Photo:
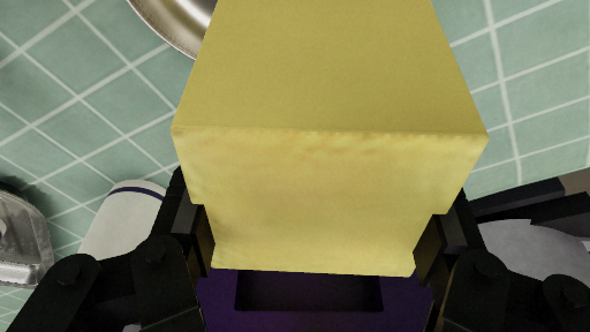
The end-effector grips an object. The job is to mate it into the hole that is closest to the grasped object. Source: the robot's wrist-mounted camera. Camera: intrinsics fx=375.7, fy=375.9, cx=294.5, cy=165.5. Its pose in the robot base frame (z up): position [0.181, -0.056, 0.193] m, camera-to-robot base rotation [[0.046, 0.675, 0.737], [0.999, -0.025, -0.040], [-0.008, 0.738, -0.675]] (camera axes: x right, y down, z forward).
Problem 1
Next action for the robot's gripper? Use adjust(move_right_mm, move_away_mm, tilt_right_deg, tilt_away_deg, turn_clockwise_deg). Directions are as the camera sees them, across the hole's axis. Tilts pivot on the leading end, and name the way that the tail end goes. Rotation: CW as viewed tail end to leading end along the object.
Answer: adjust(0.2, 9.4, -1, 1, -2)

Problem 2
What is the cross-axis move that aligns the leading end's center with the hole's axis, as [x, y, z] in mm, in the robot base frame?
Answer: [0.1, 0.9, -9.4]

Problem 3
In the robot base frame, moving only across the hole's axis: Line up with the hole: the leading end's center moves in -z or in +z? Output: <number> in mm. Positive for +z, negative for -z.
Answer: -9.4

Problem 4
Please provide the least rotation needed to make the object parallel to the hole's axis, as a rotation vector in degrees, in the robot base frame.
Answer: [0, -1, 1]

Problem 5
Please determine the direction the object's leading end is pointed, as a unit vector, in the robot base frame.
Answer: [1.00, -0.07, -0.02]

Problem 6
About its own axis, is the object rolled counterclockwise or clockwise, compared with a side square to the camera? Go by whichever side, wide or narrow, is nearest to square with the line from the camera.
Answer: counterclockwise
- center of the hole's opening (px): (307, 248)
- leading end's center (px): (311, 197)
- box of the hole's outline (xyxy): [233, 197, 384, 312]
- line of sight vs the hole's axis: 30°
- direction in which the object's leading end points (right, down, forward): [-0.03, 0.66, 0.75]
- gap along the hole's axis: 57.7 mm
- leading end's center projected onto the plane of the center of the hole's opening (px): (306, 263)
